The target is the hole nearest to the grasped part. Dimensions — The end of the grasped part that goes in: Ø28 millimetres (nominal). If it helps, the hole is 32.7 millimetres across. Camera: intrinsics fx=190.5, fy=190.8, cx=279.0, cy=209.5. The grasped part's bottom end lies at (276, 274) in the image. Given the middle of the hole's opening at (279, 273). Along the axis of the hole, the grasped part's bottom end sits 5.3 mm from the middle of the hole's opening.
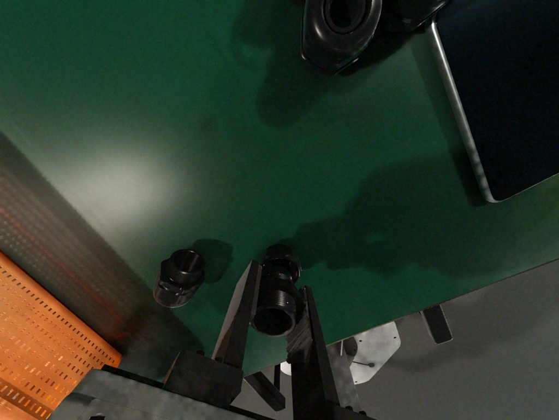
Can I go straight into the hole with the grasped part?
No. Swing the grasped part's back end 4 degrees nearer to the camera, pivoting on its leading end. Move the grasped part 2.9 mm to the right and 3.2 mm further from the camera. Then slide it straight in.
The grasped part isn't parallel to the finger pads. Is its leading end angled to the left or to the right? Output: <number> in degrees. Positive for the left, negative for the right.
0
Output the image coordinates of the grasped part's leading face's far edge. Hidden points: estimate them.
(275, 284)
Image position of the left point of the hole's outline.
(261, 272)
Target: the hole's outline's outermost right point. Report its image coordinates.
(297, 274)
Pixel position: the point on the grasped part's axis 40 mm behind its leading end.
(273, 315)
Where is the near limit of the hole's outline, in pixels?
(280, 258)
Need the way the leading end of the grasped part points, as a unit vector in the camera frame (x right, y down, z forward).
[0.03, -0.41, 0.91]
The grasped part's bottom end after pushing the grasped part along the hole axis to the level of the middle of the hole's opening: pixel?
(276, 270)
